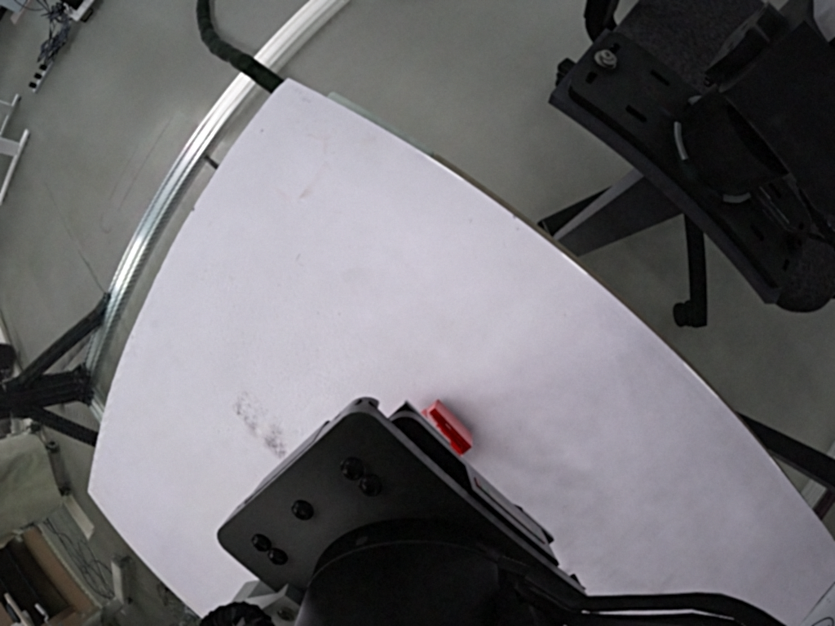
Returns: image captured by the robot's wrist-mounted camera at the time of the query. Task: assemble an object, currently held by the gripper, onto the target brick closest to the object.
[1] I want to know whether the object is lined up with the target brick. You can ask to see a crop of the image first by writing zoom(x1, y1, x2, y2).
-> zoom(370, 360, 550, 540)
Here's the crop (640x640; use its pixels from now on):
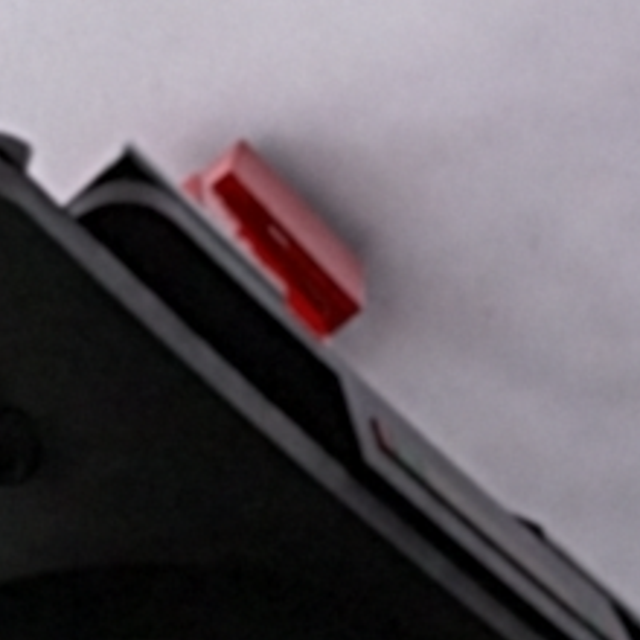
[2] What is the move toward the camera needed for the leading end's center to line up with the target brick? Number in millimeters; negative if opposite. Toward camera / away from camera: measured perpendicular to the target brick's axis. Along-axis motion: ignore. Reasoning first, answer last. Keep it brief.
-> Leading end at [179, 307], target brick at [222, 305]
Gap along the axis ≈ 8.4 mm
Pushed straight on, it lands at [187, 287]
Its miss has a component of 6.2 px toward the camera
Scale that way ≈ 5.85 px/mm
Offset = 6.2 / 5.85 = 1.1 mm
So: -1.1
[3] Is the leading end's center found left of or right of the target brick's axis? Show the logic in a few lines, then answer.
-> Leading end at [179, 307], target brick at [222, 305]
Gap along the axis ≈ 8.4 mm
Pushed straight on, it lands at [187, 287]
Its miss has a component of 39.4 px left
Scale that way ≈ 6.46 px/mm
Offset = 39.4 / 6.46 = 6.1 mm
So: left
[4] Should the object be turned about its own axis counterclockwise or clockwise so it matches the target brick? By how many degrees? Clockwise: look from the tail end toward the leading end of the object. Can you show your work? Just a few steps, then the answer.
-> Across its leading end, its midline runs from [97, 363] to [262, 247]
Matched to the target brick, that would run from [104, 370] to [256, 240]
So it's rolled about 6° clockwise
So: counterclockwise, 6°
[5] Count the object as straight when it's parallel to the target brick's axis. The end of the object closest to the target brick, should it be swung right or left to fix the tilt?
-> It should be swung right.
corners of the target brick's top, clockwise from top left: [94, 294], [227, 183], [352, 314], [216, 419]
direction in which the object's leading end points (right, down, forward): [-0.02, -0.06, 1.00]
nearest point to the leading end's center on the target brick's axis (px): [215, 326]
